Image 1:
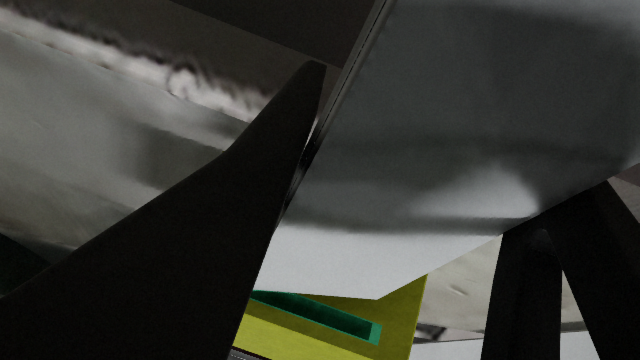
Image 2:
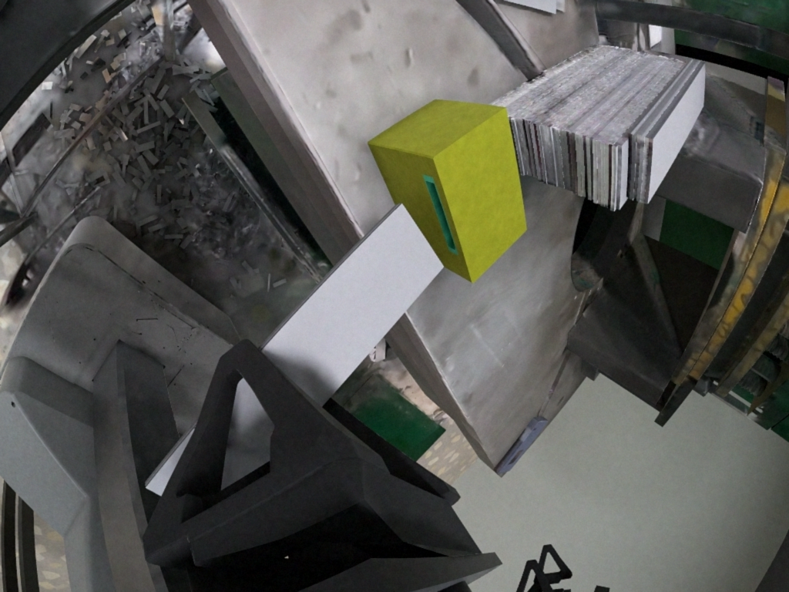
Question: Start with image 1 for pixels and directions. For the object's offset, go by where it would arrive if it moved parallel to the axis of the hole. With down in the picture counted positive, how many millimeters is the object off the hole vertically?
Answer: -3.7 mm
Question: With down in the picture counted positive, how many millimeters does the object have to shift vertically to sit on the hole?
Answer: 3.7 mm
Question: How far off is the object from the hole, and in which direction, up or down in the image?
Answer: 3.7 mm up
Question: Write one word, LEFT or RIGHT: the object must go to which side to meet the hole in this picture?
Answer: RIGHT
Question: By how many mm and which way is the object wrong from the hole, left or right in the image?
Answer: 2.2 mm left
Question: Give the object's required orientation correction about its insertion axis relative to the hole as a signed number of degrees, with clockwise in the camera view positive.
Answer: 15°
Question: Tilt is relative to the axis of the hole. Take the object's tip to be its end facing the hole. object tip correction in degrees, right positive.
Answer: -4
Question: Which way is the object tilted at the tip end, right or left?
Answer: Right
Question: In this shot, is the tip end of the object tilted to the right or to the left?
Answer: It's tilted to the right.
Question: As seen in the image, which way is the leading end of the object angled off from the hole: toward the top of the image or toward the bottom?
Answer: top
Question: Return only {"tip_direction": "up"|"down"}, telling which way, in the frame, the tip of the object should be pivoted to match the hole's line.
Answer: {"tip_direction": "down"}
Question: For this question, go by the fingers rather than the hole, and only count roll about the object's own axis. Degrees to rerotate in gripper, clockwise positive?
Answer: +13°
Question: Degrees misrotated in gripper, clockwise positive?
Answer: -13°
